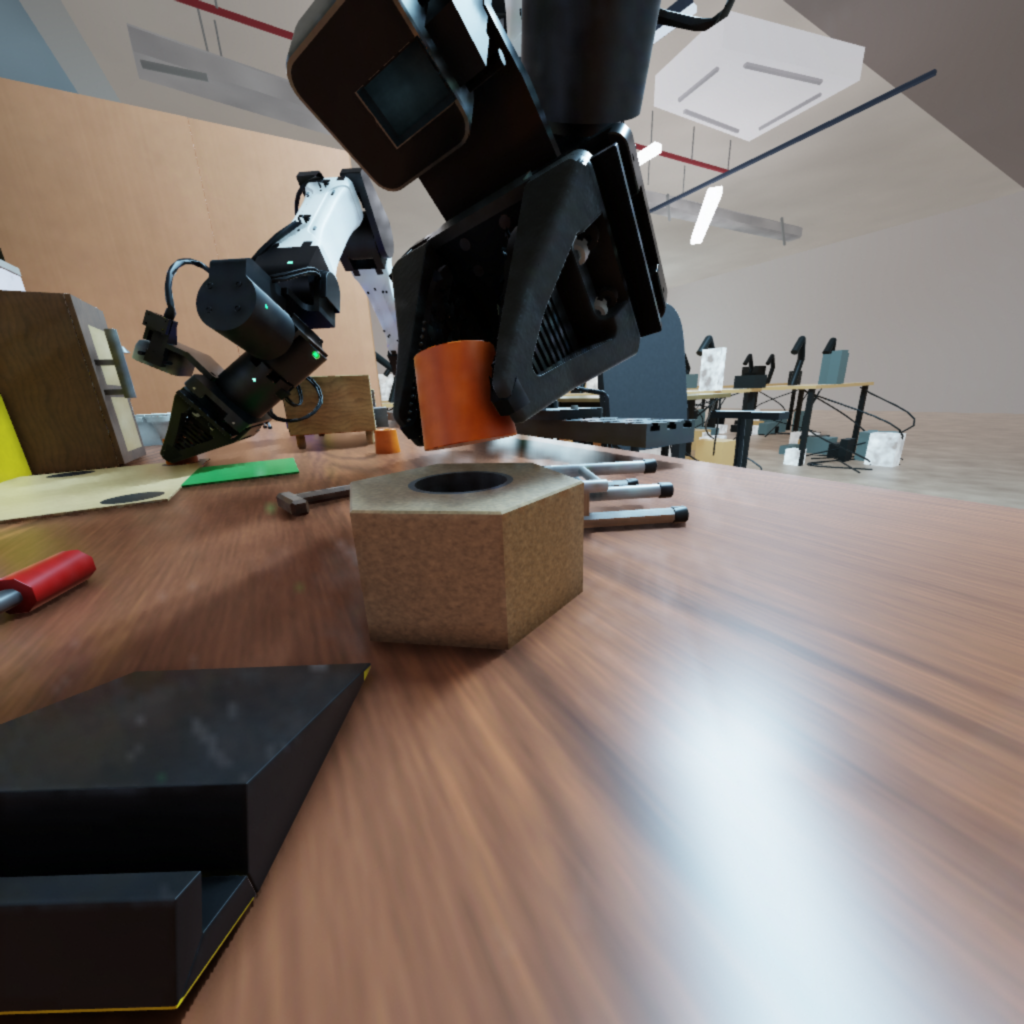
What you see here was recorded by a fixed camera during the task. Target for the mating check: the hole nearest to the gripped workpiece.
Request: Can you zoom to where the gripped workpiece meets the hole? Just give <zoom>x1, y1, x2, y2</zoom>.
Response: <zoom>400, 320, 630, 550</zoom>
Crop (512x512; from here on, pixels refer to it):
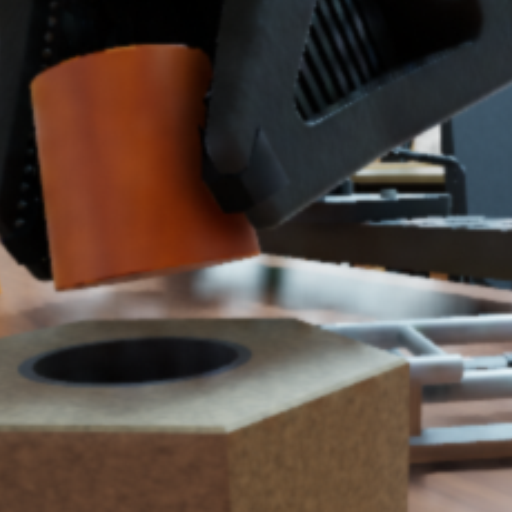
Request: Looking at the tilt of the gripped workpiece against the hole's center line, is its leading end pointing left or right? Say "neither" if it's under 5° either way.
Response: Right
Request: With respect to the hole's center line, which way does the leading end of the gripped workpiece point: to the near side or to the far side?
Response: Near side
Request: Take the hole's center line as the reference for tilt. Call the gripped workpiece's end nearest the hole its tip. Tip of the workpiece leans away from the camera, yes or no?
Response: No
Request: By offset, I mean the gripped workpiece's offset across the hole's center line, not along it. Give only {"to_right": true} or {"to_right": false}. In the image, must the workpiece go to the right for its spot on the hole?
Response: {"to_right": false}
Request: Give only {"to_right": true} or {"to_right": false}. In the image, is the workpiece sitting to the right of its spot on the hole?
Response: {"to_right": true}
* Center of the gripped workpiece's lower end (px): (158, 273)
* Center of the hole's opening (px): (136, 359)
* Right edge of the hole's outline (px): (237, 352)
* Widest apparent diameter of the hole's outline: 206 px
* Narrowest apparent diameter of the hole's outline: 43 px
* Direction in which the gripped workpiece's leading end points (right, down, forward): [0.18, 0.97, 0.15]
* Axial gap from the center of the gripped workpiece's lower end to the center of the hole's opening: 13 mm
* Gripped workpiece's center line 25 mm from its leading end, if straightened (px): (146, 88)
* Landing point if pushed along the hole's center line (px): (165, 362)
